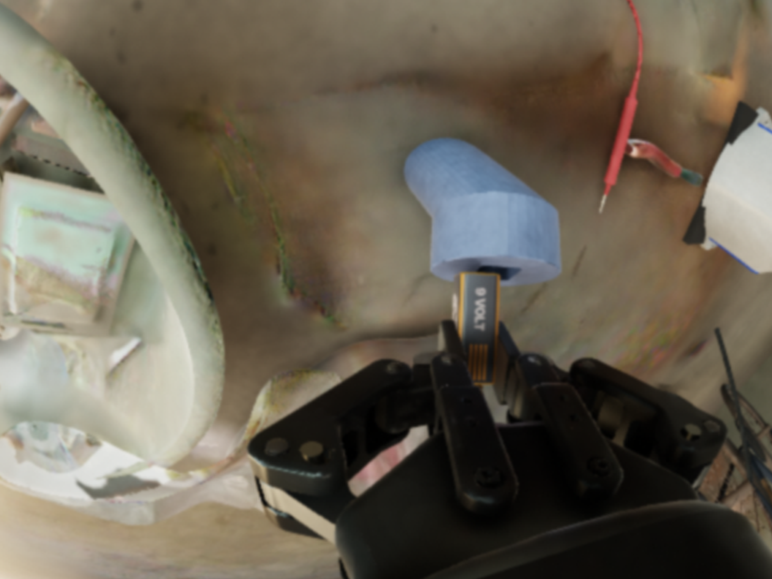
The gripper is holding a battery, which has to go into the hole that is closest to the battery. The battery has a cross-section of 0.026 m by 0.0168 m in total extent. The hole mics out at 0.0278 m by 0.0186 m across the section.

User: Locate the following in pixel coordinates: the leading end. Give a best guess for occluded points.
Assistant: (475, 274)
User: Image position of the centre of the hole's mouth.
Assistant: (495, 273)
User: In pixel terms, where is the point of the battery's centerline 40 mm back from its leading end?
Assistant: (471, 367)
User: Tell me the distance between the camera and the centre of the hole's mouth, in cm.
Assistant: 17.4 cm
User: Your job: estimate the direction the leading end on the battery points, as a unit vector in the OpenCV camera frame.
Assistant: [0.04, -1.00, 0.04]
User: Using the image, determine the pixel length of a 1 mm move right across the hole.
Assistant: 2.2
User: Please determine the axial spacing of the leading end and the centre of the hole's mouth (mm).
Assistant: 2.9 mm
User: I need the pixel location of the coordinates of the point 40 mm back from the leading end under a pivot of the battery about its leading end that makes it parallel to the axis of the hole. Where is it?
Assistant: (472, 368)
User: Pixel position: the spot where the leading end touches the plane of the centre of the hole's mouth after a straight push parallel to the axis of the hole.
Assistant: (475, 268)
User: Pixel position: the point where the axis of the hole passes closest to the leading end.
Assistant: (495, 279)
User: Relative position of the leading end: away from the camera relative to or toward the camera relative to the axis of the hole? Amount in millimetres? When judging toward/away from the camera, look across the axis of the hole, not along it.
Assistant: Unclear from this view: somewhere between 12.0 mm toward and 2.0 mm away. A closer look or another angle would help.
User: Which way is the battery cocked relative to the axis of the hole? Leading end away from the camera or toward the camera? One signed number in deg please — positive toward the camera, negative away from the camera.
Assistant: +8
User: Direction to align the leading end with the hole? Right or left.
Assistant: right
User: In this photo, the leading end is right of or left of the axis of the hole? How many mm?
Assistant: left, 8.8 mm
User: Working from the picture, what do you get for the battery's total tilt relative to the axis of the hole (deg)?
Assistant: 8°
